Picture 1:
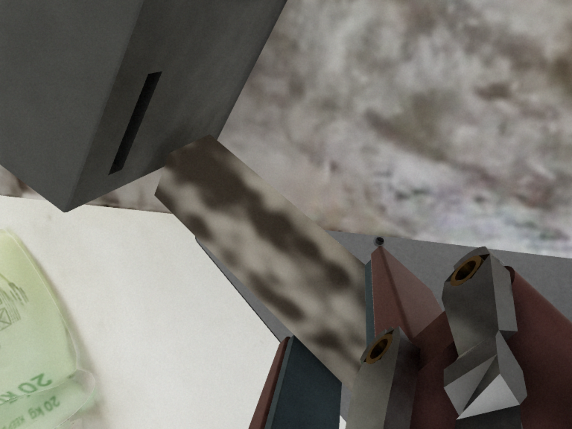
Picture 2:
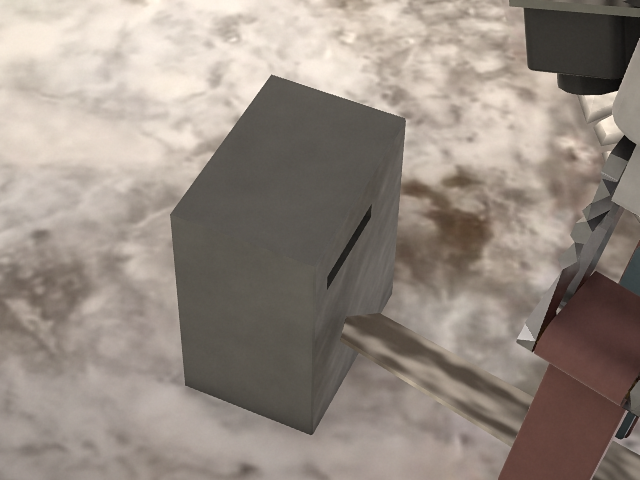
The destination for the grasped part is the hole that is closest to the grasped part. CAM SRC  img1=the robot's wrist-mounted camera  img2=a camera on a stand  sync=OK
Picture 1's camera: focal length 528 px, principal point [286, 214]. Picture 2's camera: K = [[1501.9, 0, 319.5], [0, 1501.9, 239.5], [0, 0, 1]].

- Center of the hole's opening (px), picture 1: [134, 125]
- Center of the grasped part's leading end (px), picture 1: [169, 153]
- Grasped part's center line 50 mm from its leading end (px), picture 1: [296, 269]
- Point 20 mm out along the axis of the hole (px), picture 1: [196, 170]
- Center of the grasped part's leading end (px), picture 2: [345, 318]
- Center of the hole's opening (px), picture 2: [349, 246]
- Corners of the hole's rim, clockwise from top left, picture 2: [371, 203], [371, 217], [326, 290], [327, 276]
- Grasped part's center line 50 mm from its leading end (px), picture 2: [496, 405]
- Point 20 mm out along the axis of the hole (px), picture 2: [415, 269]
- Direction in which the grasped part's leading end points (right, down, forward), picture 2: [-0.82, -0.46, 0.33]
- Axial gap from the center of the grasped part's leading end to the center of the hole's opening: 4.3 mm
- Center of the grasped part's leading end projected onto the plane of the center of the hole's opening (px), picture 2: [332, 313]
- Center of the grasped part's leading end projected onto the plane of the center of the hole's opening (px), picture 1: [158, 144]

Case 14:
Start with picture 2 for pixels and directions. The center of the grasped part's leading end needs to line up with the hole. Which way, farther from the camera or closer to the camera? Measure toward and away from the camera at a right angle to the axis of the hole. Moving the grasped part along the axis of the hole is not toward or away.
Closer

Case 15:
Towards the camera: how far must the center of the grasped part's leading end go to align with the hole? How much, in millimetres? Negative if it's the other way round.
+7.1

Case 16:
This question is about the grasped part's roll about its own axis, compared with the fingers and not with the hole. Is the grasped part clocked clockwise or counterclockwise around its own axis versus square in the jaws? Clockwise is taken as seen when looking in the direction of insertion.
Clockwise

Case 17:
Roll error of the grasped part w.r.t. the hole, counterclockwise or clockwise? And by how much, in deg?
Clockwise, 27.4°

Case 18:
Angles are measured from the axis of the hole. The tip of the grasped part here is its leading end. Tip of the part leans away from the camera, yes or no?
Yes

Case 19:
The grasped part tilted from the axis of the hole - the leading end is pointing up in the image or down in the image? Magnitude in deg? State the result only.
Up, 9.3°

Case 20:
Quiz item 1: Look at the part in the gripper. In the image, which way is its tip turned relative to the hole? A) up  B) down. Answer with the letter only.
A

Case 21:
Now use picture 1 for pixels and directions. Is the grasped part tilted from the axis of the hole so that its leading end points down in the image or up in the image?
Up

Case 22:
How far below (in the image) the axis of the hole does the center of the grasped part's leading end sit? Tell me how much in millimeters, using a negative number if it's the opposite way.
+0.5
